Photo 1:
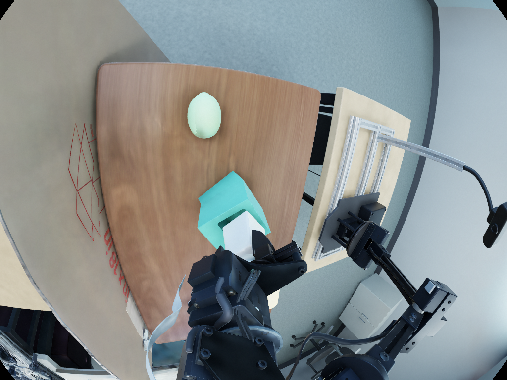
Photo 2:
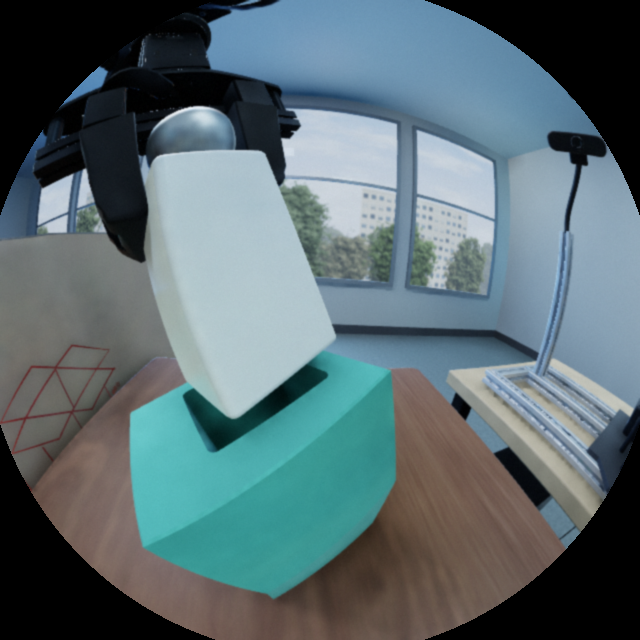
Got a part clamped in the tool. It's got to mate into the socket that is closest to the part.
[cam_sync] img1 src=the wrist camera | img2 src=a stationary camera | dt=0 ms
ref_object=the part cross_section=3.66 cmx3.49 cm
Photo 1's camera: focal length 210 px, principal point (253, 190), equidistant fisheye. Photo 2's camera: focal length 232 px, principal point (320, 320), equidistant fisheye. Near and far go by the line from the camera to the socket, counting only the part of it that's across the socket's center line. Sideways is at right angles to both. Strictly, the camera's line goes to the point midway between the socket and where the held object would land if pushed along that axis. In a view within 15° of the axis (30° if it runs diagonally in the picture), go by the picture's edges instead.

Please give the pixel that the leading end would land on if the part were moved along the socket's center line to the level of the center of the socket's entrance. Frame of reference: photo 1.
(243, 225)

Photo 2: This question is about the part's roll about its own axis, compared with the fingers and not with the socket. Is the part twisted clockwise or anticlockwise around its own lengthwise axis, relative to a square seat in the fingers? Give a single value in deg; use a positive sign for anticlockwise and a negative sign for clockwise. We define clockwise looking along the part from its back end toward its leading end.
9.1

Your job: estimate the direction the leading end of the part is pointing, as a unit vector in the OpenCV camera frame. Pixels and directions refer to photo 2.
[0.26, 0.91, 0.33]

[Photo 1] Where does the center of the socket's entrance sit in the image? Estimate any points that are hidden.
(238, 226)

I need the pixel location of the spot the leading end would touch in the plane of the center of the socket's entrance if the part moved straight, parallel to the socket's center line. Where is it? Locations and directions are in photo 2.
(262, 381)

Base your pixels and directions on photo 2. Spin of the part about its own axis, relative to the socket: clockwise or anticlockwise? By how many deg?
7.8 deg anticlockwise

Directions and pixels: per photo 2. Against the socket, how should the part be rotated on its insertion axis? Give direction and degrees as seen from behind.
Clockwise 7.8°

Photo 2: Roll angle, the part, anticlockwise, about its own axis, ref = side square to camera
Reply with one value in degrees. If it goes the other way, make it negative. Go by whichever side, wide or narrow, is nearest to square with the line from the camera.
25.0

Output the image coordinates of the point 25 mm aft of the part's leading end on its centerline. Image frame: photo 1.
(245, 241)

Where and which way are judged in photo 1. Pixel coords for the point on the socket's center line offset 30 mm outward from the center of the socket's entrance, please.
(240, 242)

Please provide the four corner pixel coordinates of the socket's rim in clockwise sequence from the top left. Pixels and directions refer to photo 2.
(181, 394), (267, 347), (331, 374), (210, 455)

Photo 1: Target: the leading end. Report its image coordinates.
(243, 228)

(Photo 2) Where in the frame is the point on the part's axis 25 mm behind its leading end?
(223, 281)

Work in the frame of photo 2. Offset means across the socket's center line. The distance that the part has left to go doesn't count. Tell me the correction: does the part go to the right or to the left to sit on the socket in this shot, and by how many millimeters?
To the left, 5.6 millimeters

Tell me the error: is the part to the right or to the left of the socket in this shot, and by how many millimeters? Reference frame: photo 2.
To the right, 5.6 millimeters

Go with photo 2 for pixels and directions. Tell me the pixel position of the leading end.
(255, 363)

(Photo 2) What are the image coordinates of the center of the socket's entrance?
(245, 387)

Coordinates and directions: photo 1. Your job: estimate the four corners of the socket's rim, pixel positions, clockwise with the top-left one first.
(216, 223), (244, 208), (259, 229), (233, 243)

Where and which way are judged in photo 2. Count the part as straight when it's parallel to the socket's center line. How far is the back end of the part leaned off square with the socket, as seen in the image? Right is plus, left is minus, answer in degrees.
-2.0°

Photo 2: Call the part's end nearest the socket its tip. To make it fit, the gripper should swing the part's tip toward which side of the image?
Left

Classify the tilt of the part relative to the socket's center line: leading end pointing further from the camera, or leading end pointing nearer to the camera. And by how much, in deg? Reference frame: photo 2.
1.2 deg nearer

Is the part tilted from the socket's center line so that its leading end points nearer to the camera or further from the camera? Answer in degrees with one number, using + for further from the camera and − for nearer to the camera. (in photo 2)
-1.2

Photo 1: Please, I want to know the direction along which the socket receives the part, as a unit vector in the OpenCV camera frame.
[-0.14, -0.42, 0.90]

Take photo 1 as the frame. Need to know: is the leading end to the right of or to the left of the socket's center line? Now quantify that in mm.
5.6 mm right
